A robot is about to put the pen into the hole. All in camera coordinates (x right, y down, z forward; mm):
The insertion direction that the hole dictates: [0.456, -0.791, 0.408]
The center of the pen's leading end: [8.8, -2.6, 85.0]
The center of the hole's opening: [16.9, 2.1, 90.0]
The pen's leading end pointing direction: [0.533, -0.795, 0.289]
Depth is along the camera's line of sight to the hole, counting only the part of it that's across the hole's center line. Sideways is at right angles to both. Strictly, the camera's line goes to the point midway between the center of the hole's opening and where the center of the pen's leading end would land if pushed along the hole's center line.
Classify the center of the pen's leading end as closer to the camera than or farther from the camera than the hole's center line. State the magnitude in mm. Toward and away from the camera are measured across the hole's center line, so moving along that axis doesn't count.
Closer, 5.9 mm

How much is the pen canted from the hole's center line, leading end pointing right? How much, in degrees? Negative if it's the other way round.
+5

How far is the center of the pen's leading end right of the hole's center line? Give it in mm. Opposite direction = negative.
-8.7

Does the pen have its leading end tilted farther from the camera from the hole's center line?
No
